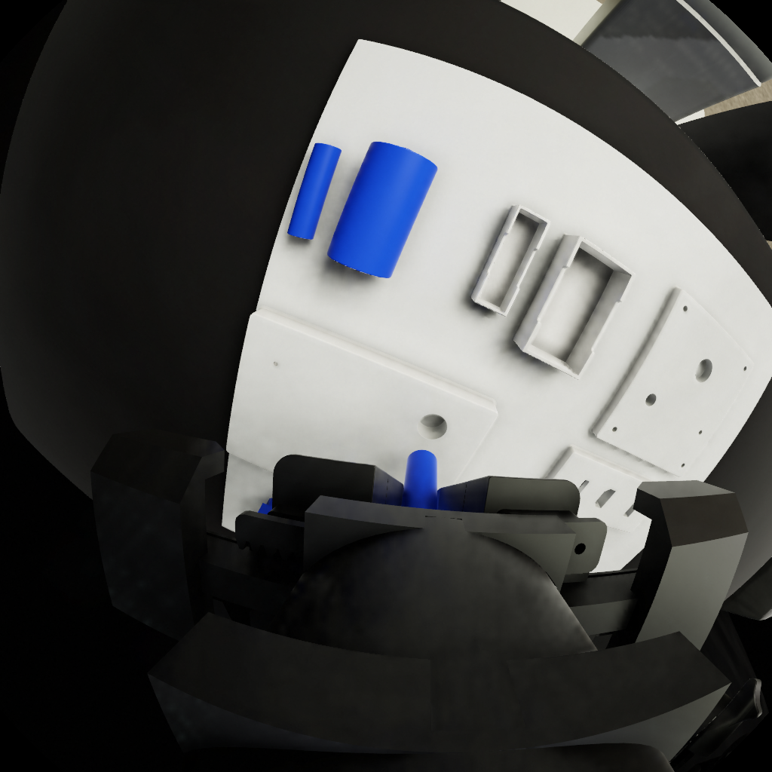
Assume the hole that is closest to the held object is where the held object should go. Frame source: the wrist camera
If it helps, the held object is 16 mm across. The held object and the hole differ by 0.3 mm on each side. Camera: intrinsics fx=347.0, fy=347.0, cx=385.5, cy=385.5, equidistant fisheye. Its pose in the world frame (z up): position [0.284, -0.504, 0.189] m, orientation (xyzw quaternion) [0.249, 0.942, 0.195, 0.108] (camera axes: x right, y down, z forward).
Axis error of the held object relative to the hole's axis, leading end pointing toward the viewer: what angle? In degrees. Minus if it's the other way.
-2
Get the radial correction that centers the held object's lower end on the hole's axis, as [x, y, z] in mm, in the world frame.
[-8.6, -4.7, 0.0]
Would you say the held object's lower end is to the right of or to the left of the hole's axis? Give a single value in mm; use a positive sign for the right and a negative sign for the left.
-5
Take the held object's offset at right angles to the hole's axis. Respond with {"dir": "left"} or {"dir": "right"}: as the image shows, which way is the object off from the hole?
{"dir": "left"}
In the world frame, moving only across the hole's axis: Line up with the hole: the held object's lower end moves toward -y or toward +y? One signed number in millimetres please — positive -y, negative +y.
5
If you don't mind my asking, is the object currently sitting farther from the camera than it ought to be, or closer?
farther
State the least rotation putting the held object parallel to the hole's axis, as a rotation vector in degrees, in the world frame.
[-2, 0, 0]
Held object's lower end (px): [422, 461]
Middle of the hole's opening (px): [432, 427]
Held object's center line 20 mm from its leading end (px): [420, 485]
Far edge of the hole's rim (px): [432, 439]
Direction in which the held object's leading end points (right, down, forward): [0.12, -0.38, 0.92]
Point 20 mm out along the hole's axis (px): [432, 447]
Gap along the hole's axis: 22 mm
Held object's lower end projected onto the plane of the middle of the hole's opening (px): [422, 439]
